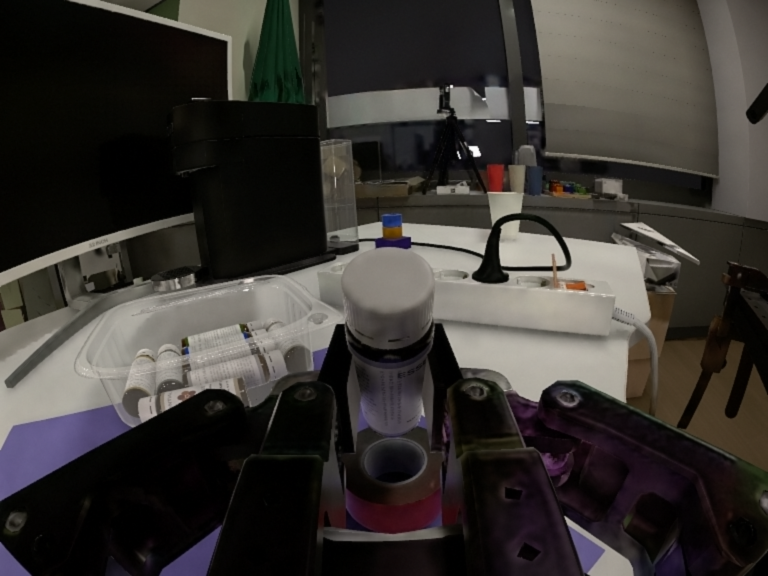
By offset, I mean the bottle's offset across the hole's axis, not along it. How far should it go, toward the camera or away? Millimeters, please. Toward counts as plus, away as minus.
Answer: +2 mm

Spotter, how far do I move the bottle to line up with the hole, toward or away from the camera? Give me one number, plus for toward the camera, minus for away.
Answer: +2 mm

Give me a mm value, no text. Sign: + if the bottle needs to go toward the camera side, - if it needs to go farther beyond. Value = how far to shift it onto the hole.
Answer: 2

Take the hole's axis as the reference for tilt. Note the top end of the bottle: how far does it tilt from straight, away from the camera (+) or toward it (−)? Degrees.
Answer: -28.0°
